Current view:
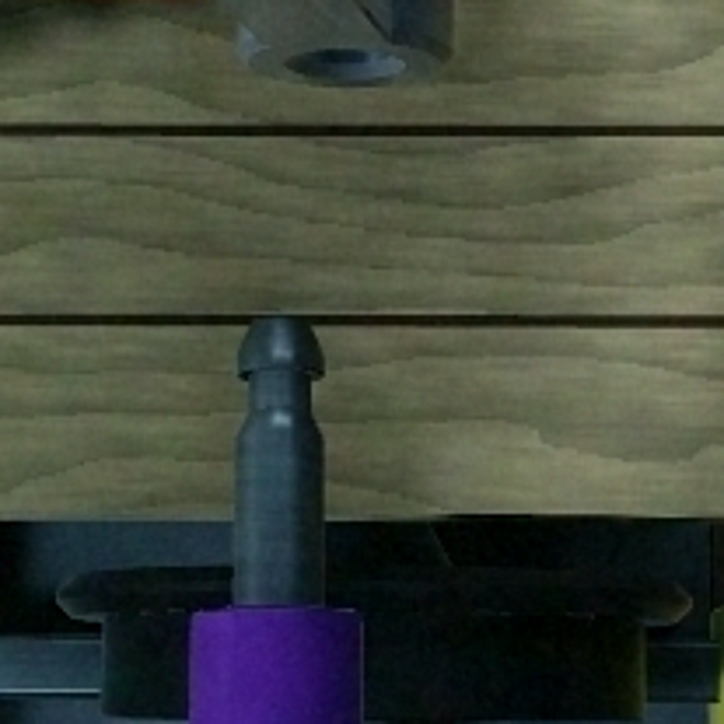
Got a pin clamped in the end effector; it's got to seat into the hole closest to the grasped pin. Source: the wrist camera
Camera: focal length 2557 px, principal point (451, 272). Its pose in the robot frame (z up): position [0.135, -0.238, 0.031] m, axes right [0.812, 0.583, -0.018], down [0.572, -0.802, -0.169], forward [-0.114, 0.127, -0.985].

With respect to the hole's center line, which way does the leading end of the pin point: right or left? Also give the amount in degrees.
0°
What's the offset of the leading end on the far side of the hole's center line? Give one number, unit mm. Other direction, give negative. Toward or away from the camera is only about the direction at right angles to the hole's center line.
-0.3
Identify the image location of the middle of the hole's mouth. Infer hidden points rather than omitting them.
(344, 63)
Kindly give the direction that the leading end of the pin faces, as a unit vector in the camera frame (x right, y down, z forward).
[-0.01, -0.97, 0.24]
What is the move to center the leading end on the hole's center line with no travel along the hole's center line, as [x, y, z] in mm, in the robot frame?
[3.3, 2.4, -0.6]
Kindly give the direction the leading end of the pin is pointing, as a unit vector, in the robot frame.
[-0.59, 0.80, -0.07]
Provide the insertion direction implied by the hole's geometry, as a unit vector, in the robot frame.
[-0.58, 0.81, 0.02]
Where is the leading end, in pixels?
(280, 322)
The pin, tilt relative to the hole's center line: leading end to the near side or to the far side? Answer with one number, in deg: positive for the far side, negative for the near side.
5
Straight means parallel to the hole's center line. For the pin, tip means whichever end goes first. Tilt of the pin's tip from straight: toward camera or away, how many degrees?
Away, 5°
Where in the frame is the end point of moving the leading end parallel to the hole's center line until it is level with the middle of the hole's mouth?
(284, 61)
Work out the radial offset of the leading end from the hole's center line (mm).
4.1
